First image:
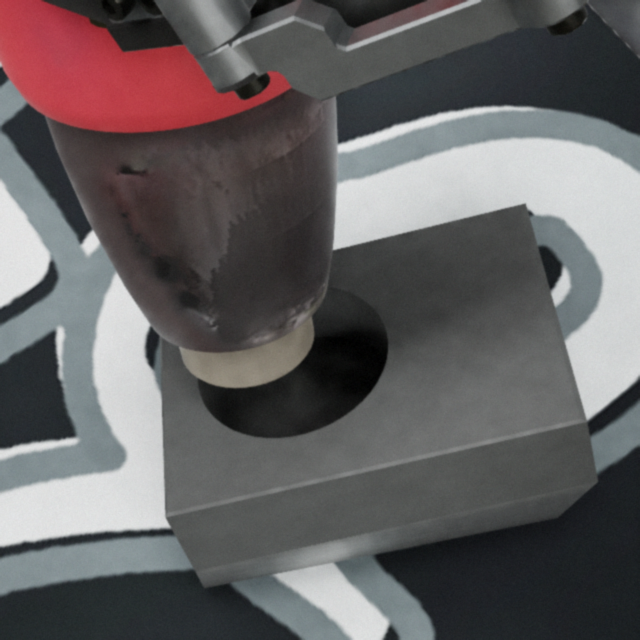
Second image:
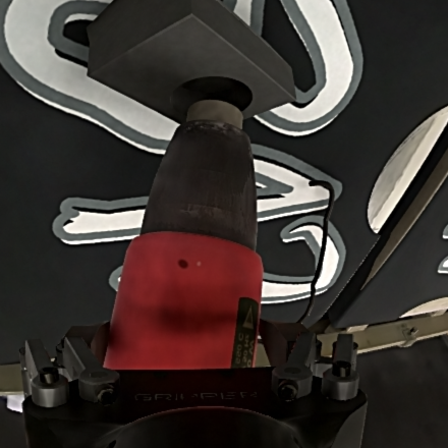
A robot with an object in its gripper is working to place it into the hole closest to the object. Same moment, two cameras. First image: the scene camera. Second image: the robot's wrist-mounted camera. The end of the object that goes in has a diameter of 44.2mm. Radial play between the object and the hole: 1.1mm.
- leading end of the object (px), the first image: [248, 344]
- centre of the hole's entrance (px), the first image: [291, 358]
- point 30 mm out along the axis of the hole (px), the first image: [258, 273]
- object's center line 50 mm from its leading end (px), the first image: [208, 171]
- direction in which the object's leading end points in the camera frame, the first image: [0.14, 0.76, 0.63]
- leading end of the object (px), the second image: [215, 113]
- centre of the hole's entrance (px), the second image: [211, 99]
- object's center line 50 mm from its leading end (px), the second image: [204, 194]
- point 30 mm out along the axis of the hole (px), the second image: [214, 147]
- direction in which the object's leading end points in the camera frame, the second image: [0.16, -0.95, 0.27]
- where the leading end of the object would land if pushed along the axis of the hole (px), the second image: [215, 108]
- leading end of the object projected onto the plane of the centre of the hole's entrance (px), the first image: [252, 354]

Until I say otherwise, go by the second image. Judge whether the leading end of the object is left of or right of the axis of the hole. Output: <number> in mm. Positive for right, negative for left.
+1.8

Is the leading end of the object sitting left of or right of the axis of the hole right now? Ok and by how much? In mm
right, 1.8 mm

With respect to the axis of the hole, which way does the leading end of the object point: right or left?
right

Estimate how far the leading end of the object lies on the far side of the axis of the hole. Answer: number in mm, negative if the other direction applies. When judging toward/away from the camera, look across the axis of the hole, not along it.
+10.2

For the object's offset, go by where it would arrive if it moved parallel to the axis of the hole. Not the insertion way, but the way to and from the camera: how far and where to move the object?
10.2 mm closer to the camera
